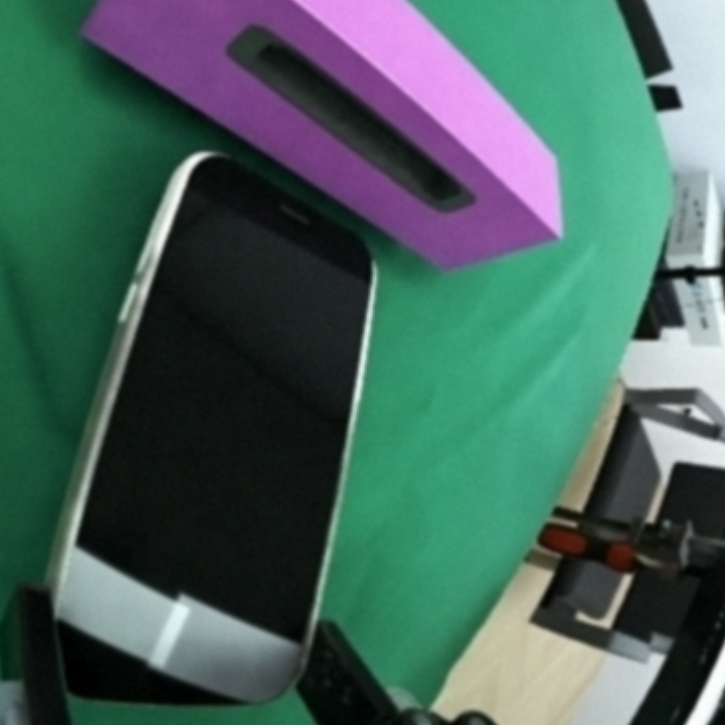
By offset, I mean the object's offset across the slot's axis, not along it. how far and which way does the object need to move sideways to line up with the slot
17.9 mm right

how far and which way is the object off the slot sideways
17.9 mm left

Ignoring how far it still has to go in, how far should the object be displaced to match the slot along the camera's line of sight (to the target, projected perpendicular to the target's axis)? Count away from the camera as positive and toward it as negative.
-27.7 mm
